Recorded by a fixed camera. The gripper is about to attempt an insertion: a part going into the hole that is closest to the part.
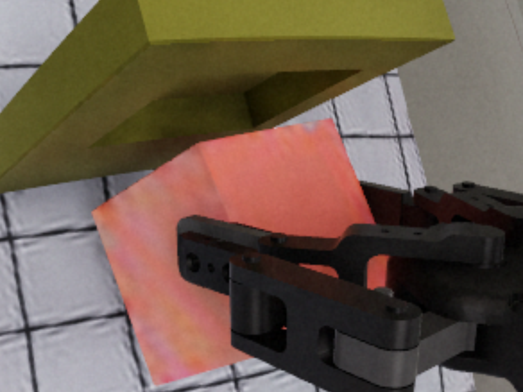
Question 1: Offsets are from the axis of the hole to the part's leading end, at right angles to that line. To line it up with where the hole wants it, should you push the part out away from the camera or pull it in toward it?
Pull in
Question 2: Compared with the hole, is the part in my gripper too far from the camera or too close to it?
It's too far from the camera.
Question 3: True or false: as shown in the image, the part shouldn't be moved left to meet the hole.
True
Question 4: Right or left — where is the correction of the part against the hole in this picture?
Right
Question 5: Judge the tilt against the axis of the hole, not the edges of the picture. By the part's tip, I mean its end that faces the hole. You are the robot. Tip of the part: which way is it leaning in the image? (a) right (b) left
b
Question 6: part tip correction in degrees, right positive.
7
